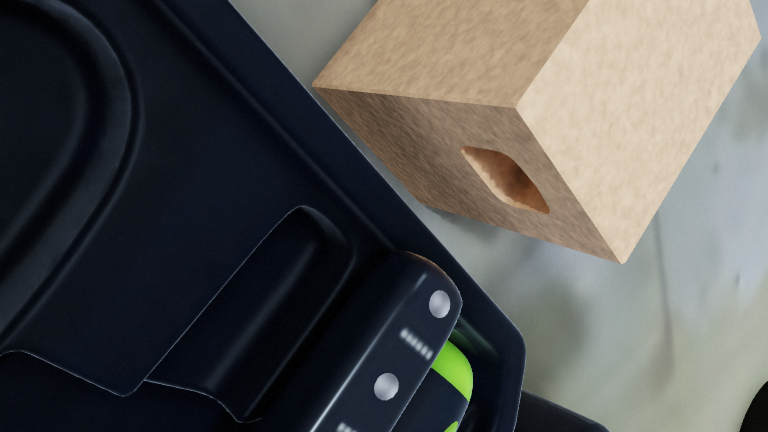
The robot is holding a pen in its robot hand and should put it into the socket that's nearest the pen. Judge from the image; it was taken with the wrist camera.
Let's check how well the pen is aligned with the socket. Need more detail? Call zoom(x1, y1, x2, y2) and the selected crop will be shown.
zoom(240, 22, 650, 432)
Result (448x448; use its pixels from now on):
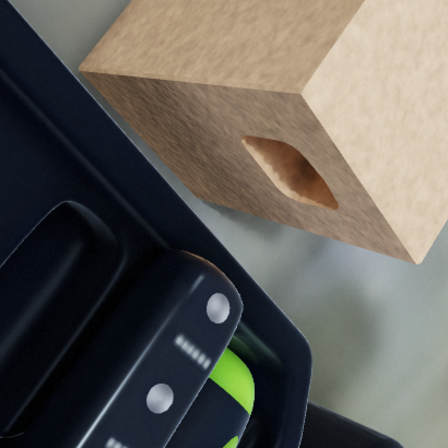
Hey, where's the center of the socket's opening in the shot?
[291, 173]
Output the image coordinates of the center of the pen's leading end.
[212, 267]
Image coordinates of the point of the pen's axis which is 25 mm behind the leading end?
[114, 412]
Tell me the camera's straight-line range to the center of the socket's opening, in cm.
11.4 cm
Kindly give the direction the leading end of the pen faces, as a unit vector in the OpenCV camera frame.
[0.56, -0.80, 0.22]
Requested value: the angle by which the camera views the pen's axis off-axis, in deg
78.4°
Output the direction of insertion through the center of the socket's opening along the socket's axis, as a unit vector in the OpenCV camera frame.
[0.57, -0.79, 0.22]
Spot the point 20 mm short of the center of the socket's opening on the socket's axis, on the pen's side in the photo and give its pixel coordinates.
[221, 277]
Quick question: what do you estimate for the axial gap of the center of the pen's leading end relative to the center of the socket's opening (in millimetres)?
20 mm
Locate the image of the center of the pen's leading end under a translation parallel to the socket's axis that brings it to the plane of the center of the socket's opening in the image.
[284, 162]
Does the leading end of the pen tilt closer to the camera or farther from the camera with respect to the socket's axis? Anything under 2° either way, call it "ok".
ok
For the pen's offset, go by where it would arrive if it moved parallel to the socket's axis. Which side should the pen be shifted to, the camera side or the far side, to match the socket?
The far side, 2 mm.
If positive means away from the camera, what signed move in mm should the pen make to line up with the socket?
+2 mm
